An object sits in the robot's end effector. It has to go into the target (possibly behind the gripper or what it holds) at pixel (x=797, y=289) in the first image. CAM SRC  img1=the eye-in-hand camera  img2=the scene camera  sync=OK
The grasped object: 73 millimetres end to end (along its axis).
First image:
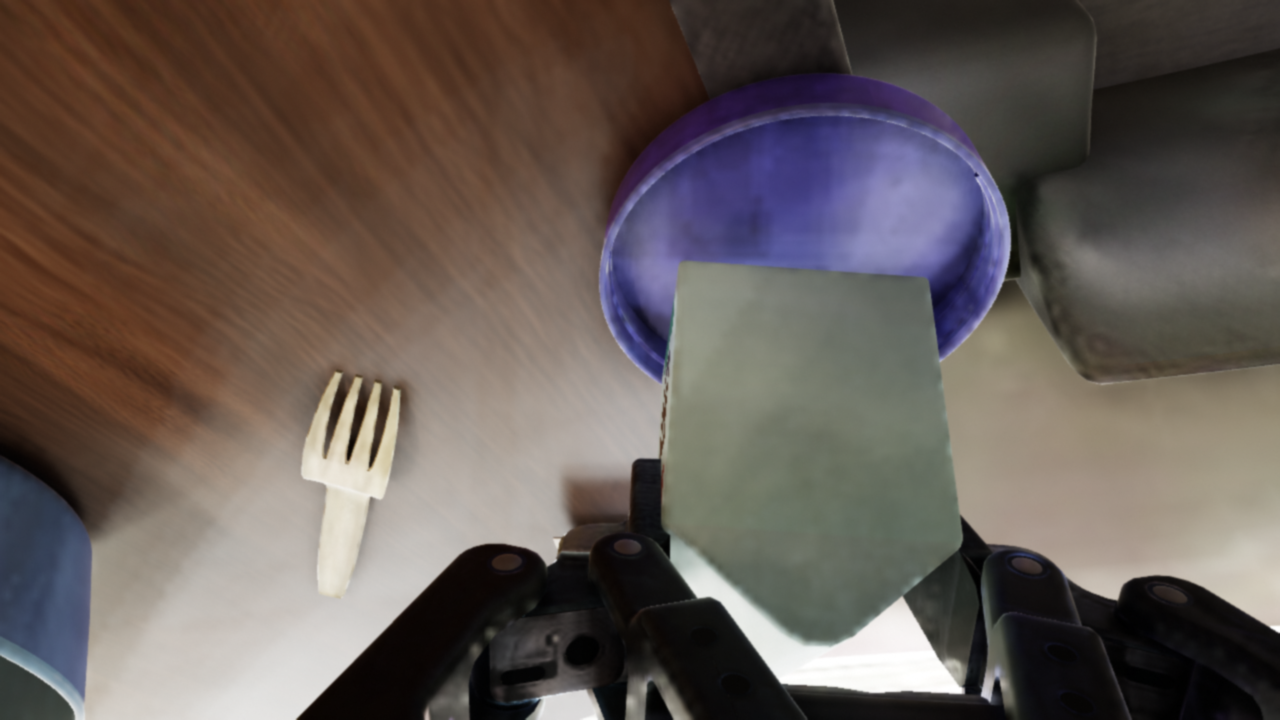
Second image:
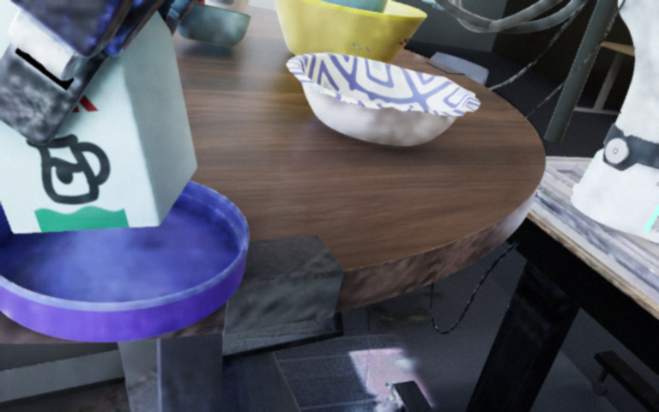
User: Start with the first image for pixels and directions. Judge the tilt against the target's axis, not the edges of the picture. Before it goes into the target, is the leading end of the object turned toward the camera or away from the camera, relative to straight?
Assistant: toward
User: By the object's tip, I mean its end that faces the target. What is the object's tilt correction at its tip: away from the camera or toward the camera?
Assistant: The tip needs 14° away from the camera.
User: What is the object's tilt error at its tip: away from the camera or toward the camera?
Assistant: The tip is off by 14° toward the camera.
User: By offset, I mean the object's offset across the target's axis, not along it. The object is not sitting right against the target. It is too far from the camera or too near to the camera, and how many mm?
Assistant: Too far from the camera, by 3.3 mm.
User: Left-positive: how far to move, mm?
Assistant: -5.4 mm
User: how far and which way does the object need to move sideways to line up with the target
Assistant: 5.4 mm right
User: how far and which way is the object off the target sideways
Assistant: 5.4 mm left
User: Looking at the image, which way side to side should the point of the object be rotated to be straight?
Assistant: Left
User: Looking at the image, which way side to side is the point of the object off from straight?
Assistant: Right
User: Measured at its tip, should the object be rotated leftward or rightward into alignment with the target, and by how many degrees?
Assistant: Leftward, 5°
